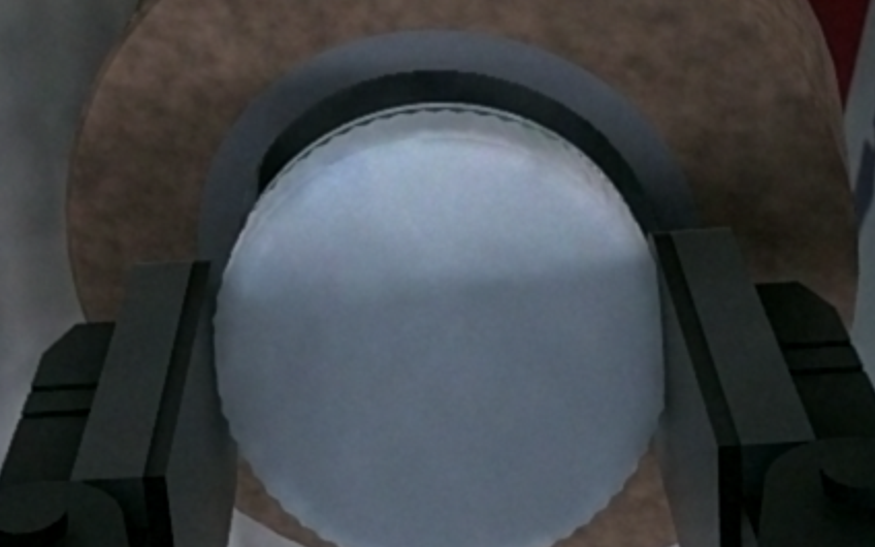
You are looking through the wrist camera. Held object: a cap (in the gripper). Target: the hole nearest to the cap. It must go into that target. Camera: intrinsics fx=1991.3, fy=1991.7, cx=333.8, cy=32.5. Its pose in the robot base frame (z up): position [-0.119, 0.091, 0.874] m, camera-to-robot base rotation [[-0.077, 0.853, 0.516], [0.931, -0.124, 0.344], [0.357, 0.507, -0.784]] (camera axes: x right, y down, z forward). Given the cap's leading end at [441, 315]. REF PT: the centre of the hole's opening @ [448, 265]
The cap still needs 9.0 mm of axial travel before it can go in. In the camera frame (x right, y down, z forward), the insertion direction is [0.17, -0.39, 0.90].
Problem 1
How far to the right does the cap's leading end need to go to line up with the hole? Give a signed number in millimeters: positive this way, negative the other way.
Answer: -0.5
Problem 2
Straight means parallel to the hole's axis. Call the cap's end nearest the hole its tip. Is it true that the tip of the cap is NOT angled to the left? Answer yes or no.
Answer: no
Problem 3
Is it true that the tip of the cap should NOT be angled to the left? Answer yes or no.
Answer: yes
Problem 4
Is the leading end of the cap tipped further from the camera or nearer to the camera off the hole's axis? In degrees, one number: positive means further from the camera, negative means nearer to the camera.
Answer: 17.6
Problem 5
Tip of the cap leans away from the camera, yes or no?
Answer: Yes
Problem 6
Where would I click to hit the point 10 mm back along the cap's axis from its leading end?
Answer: [442, 346]
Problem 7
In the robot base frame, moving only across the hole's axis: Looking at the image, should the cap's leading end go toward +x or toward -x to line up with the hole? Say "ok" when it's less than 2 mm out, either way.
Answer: ok
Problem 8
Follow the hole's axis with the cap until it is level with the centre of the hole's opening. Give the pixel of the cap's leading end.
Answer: [453, 265]
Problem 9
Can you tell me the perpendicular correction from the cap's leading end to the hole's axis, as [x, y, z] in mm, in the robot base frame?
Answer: [0.1, -0.5, -0.3]
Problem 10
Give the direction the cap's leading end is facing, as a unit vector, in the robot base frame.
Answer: [0.41, 0.40, -0.82]
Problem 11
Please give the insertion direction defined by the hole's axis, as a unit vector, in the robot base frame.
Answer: [0.12, 0.52, -0.85]
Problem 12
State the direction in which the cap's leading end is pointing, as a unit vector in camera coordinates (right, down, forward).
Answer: [0.05, -0.12, 0.99]
